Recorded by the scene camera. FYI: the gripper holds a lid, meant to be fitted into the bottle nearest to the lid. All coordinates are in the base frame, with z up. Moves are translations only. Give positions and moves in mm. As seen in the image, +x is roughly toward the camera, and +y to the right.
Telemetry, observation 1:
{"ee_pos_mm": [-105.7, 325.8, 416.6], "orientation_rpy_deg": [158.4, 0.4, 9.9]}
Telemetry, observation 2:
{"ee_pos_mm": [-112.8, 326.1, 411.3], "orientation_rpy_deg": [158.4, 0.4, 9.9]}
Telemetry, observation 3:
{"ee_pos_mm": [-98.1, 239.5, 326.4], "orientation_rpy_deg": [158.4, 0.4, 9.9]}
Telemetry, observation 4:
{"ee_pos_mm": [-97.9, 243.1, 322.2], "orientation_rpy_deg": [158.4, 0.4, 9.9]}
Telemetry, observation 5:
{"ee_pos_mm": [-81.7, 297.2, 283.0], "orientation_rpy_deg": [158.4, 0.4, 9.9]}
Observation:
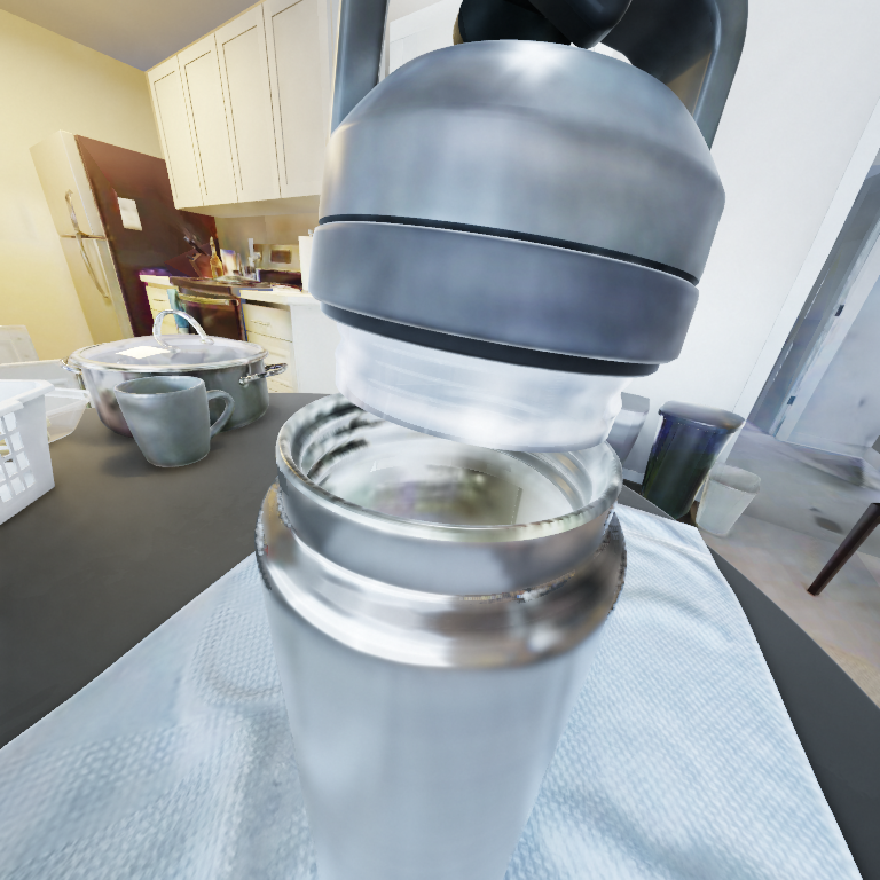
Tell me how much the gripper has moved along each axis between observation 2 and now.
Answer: [31.1, -28.9, -128.3]
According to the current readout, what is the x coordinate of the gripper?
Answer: -81.7
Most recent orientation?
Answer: [158.4, 0.4, 9.9]
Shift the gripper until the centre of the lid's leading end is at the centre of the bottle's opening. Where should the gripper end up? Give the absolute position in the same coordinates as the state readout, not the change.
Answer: [-69.9, 291.7, 278.3]
